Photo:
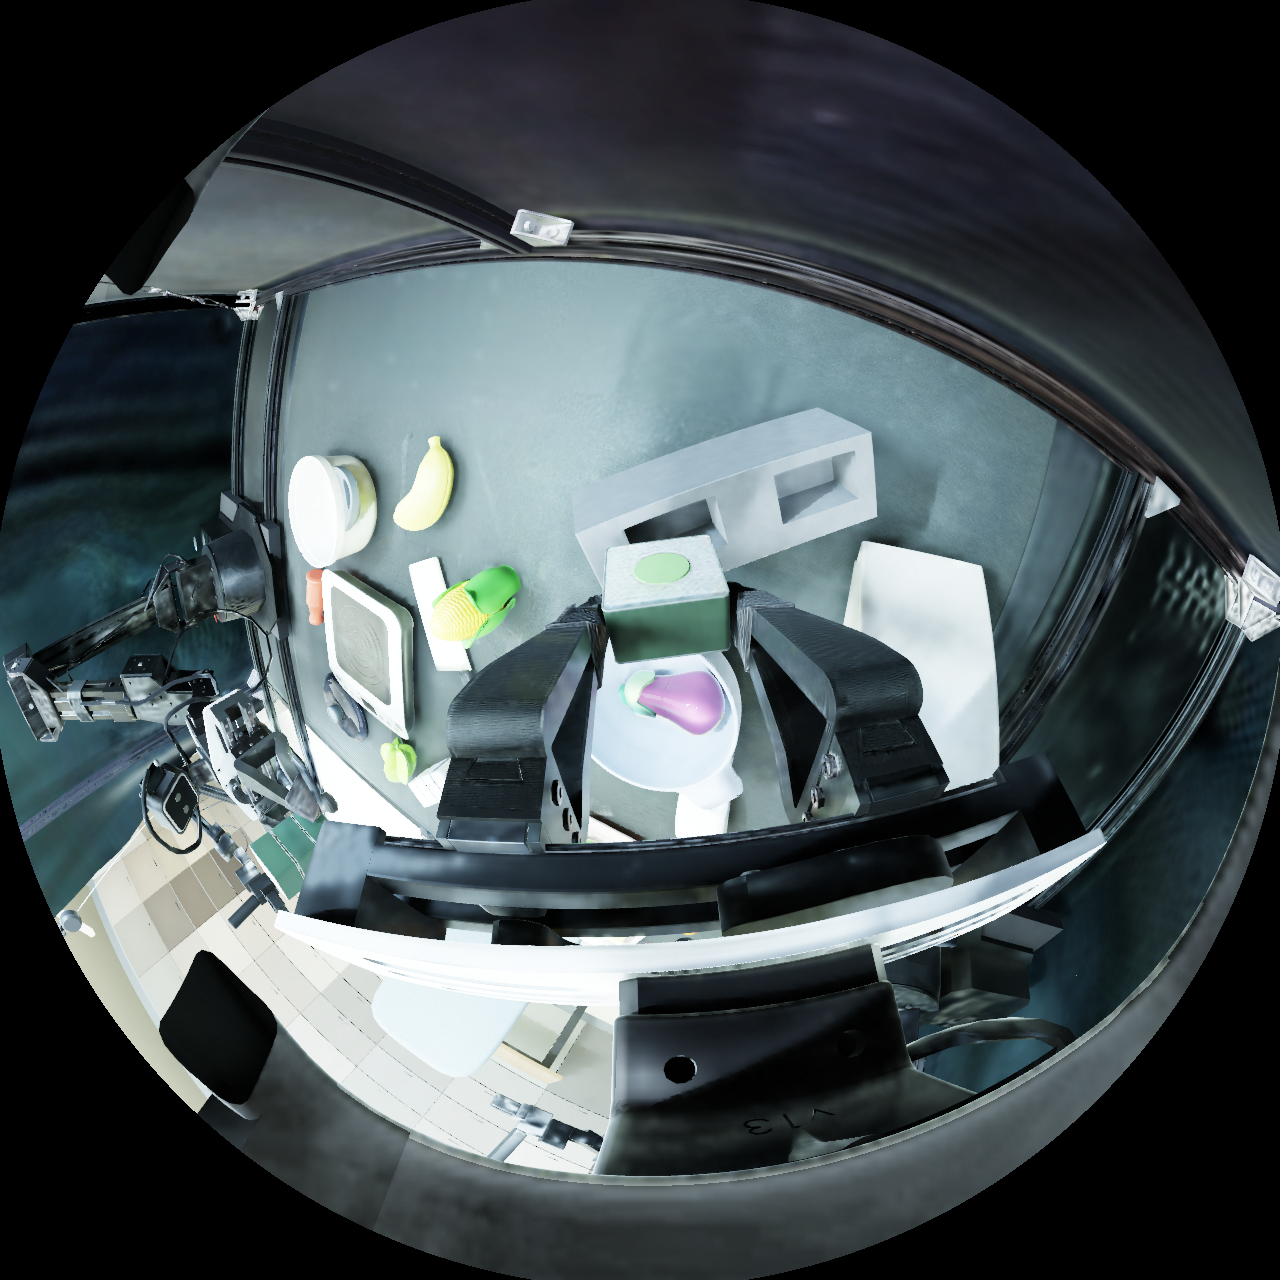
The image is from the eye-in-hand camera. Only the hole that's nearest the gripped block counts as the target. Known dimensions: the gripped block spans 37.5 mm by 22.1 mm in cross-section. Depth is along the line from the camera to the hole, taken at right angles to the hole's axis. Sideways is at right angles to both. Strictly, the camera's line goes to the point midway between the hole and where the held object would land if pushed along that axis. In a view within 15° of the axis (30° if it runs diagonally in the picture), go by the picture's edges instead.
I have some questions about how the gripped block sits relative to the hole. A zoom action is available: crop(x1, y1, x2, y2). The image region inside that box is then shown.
crop(520, 380, 830, 690)
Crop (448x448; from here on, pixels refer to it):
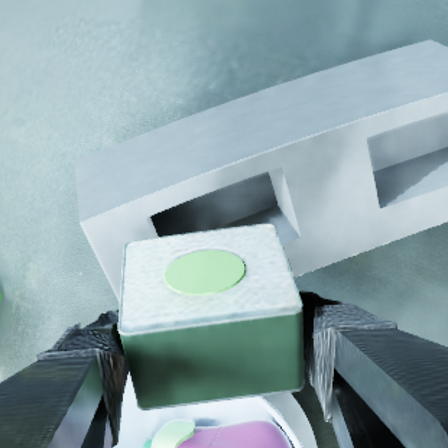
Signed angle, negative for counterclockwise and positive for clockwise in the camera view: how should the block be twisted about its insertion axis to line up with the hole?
-11°
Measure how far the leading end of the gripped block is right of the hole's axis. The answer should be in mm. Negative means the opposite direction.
-9.9
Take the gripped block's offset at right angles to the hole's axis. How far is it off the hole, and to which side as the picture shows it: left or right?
9.9 mm to the left
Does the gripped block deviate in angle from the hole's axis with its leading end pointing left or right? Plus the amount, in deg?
7° right
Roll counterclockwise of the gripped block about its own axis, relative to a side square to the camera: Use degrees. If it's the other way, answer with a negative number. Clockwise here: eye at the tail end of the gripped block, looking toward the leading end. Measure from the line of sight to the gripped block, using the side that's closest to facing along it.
0
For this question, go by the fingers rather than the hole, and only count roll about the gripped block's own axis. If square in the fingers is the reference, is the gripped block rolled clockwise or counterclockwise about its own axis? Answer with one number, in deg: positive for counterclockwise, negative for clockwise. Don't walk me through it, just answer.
5
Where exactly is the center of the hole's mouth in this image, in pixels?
(226, 227)
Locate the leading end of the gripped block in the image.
(204, 268)
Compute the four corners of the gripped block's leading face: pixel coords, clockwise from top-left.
(124, 241), (274, 221), (279, 294), (139, 312)
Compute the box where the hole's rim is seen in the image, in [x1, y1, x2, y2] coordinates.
[145, 166, 301, 285]
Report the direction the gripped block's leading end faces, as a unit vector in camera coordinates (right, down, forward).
[-0.03, -0.65, 0.76]
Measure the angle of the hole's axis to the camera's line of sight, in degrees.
30
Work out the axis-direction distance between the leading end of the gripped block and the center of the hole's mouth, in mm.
19.1
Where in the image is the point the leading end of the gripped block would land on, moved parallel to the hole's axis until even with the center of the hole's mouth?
(190, 234)
